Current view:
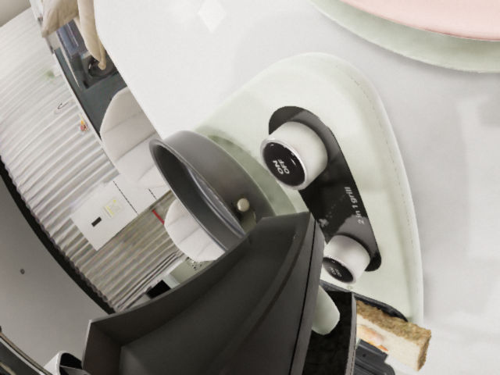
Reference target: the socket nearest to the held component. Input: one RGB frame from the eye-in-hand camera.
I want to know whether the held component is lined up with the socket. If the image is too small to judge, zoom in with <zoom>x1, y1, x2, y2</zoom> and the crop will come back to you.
<zoom>100, 60, 360, 320</zoom>
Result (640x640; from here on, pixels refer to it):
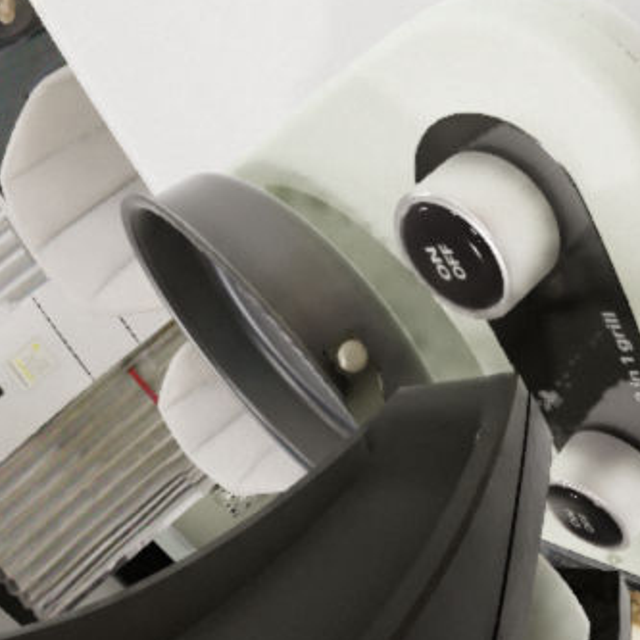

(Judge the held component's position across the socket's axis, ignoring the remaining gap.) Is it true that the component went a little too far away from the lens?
No

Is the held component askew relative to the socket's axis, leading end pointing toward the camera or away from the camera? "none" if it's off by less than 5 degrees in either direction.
none

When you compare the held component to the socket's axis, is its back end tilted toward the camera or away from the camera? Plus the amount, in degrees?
away, 1 degree

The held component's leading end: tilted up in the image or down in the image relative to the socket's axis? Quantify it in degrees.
up, 1 degree

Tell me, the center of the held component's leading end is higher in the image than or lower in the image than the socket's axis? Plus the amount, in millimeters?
higher, 15.6 mm
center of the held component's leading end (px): (315, 327)
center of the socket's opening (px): (355, 343)
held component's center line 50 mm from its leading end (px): (217, 412)
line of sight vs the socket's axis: 70 degrees
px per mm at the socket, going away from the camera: 0.8
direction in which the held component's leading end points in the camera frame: [0.69, -0.61, 0.38]
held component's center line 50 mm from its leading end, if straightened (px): (217, 411)
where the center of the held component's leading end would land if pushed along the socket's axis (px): (341, 305)
